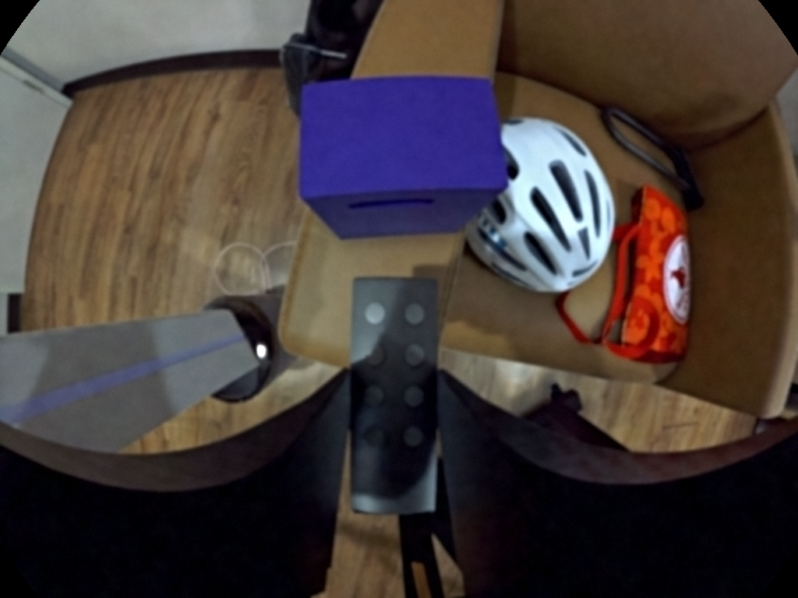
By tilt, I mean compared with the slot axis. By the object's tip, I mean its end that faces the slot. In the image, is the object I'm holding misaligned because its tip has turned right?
Yes
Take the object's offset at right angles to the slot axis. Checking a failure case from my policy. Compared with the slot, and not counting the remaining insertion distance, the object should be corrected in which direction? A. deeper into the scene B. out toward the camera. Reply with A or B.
B
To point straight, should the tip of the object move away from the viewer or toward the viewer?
toward
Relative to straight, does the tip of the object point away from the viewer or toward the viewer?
away
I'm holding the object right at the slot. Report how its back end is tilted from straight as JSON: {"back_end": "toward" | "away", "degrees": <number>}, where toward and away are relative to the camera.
{"back_end": "toward", "degrees": 12}
